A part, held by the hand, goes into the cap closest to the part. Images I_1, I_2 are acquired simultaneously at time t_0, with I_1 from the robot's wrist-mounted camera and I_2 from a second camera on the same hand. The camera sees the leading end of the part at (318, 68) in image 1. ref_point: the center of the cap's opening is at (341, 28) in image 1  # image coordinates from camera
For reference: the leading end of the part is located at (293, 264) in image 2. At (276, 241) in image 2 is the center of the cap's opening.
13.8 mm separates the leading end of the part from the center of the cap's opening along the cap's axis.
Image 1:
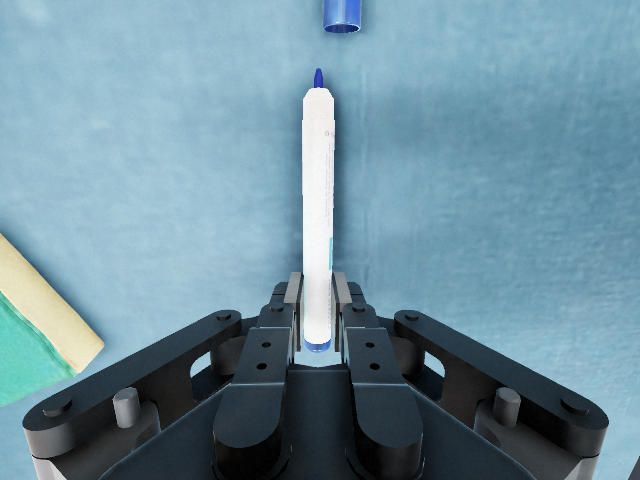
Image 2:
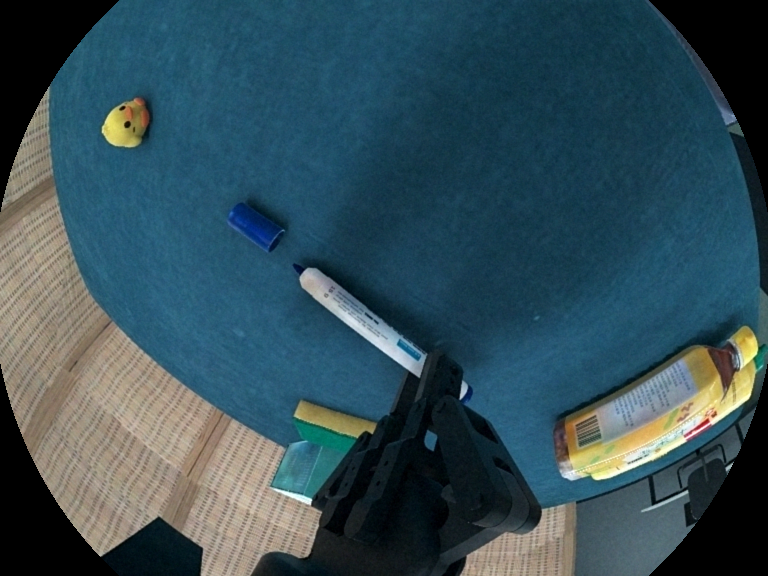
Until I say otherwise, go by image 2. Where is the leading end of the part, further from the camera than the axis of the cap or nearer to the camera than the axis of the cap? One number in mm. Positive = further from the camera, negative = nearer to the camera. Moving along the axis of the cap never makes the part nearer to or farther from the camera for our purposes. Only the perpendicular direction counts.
7.5

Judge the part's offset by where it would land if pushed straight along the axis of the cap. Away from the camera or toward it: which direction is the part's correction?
Toward the camera.

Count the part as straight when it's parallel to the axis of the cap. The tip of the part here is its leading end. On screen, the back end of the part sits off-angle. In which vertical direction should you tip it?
Up

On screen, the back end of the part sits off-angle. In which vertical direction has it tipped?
Down

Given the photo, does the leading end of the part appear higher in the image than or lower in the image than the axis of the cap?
Lower

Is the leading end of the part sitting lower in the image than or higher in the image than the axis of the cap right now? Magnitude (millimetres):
Lower, 5.3 mm

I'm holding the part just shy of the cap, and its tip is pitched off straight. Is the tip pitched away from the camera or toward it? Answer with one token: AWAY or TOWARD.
AWAY

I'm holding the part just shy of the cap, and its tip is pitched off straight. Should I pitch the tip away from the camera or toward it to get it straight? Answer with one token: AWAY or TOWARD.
TOWARD
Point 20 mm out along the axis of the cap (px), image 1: (340, 85)
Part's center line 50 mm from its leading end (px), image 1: (318, 189)
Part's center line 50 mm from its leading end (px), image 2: (362, 320)
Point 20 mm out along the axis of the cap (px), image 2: (306, 261)
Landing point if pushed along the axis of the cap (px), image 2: (273, 251)
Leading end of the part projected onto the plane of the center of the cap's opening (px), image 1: (318, 30)

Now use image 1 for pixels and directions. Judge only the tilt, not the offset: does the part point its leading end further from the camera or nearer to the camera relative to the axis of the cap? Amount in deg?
Further, 7°

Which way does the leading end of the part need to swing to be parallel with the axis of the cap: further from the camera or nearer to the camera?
Nearer
